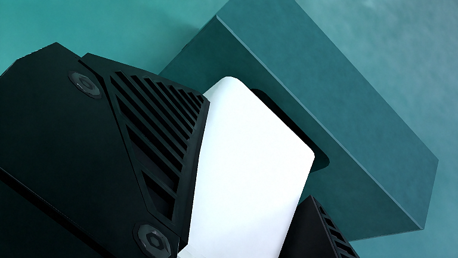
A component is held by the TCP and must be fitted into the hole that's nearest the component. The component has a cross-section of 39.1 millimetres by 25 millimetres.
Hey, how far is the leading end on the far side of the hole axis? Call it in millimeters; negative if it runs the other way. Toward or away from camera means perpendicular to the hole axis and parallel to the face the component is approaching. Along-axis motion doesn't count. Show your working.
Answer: Leading end at (252, 129), hole at (272, 137)
Gap along the axis ≈ 16.3 mm
Pushed straight in, it lands at (272, 99)
Its miss has a component of 32.6 px to the near side
Scale that way ≈ 1.84 px/mm
Offset = 32.6 / 1.84 = 17.7 mm
Answer: -17.7
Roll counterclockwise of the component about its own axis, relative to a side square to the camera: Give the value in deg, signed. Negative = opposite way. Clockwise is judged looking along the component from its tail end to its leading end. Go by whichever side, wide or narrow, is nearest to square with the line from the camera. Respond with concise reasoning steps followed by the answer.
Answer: Across its leading end, its midline runs from (208, 88) to (293, 168)
Square to the camera, that would run from (199, 101) to (306, 158)
So it's rolled about 21° clockwise
Answer: -21
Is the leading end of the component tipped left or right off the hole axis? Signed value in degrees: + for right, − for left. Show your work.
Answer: Leading end at (252, 129)
30 mm back along its center line: (214, 200)
If it were straight, that would be at (207, 200)
The difference has a component of 6.1 px right
At about 3.61 px/mm, that's 6.1 / 3.61 = 1.7 mm
Its tail end leans asin(1.7 / 30) = 3° that way, so its leading end points left
Answer: -3
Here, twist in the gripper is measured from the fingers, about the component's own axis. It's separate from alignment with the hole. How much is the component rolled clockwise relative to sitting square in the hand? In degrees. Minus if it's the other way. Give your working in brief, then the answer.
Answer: Across its leading end, its midline runs from (208, 88) to (293, 168)
Square in the fingers, that would run from (208, 88) to (293, 168)
So it's rolled about 0°
Answer: 0
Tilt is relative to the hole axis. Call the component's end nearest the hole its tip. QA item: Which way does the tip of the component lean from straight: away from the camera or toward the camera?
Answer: The tip leans 4° away from the camera.
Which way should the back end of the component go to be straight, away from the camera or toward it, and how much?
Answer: Away from the camera, 4 degrees.
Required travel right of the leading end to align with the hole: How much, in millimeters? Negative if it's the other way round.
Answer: 7.4
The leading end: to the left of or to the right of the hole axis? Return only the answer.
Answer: left
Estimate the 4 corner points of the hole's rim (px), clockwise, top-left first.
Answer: (215, 113), (256, 84), (335, 164), (286, 181)
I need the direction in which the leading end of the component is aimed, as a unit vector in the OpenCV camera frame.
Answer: [0.39, -0.65, 0.66]
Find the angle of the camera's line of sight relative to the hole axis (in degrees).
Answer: 50°
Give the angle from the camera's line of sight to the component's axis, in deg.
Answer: 47°
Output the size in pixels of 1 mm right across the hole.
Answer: 2.7
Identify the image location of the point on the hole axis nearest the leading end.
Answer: (255, 168)
